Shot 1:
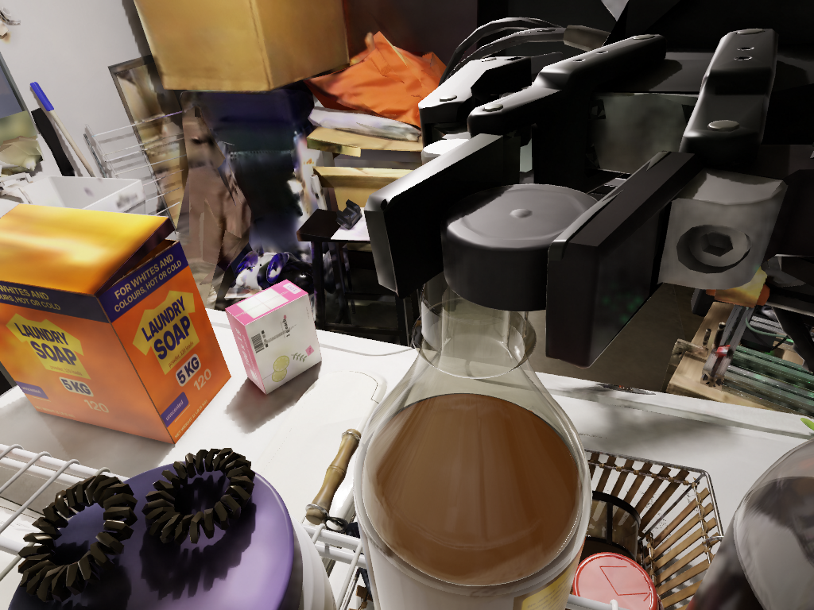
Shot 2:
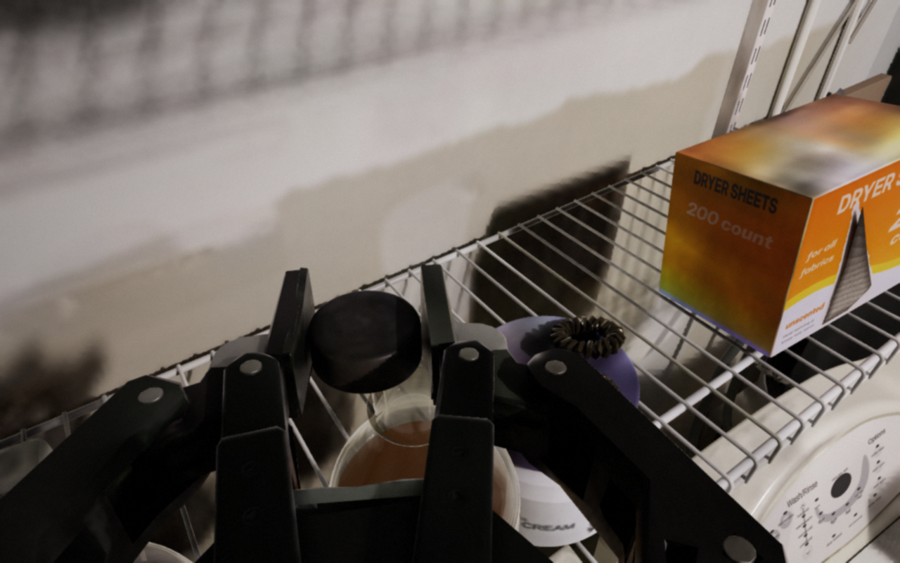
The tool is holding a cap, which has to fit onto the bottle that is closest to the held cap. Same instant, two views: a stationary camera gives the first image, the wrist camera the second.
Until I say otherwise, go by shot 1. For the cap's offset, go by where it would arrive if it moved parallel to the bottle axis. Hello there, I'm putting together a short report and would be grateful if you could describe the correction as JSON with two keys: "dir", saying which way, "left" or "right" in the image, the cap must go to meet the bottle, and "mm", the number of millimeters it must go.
{"dir": "left", "mm": 9}
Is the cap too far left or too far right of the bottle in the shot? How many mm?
Right, 9 mm
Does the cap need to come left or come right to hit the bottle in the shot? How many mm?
Left, 9 mm
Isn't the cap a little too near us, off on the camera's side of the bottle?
Yes
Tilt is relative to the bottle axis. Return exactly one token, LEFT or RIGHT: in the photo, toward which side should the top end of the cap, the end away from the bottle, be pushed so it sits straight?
RIGHT
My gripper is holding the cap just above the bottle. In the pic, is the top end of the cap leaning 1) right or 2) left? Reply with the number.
2
